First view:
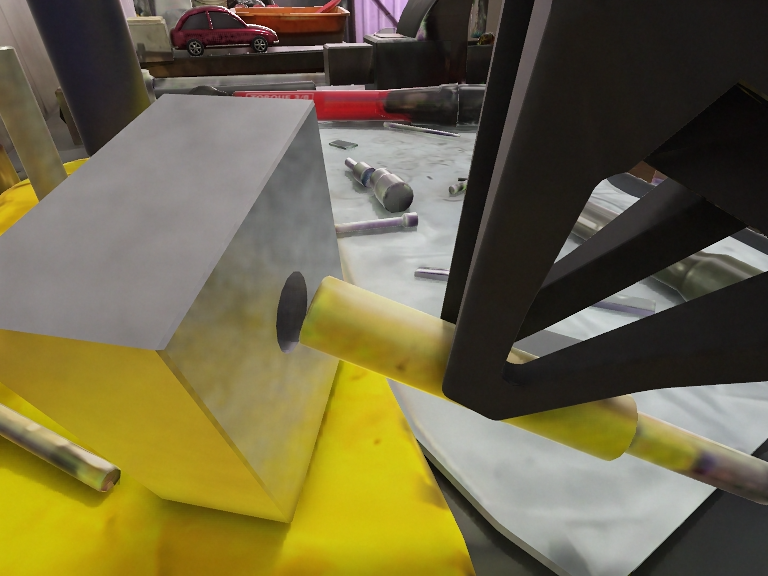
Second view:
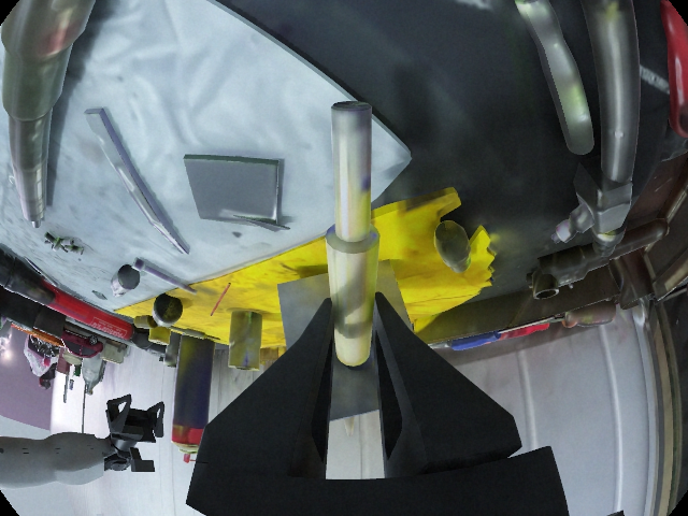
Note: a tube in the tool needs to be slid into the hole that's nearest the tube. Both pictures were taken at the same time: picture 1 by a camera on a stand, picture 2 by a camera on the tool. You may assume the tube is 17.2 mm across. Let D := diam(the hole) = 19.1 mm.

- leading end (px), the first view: (312, 308)
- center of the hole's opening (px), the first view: (293, 312)
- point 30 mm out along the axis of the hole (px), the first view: (421, 327)
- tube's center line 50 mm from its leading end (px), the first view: (509, 384)
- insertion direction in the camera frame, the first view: [-0.98, -0.10, 0.15]
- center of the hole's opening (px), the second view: (357, 353)
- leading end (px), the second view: (353, 351)
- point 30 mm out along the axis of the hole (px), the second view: (357, 341)
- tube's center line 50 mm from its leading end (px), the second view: (353, 290)
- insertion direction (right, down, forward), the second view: [0.04, 0.48, 0.88]
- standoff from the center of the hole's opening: 4.0 mm
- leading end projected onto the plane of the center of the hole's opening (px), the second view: (353, 353)
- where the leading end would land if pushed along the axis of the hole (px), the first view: (296, 306)

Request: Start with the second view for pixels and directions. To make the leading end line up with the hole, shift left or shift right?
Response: right

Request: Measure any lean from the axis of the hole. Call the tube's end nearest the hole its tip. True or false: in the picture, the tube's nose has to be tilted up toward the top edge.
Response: True

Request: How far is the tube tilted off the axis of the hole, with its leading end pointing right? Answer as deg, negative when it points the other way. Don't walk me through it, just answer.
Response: -1

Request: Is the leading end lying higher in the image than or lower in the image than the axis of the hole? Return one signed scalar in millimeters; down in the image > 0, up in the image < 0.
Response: -0.1
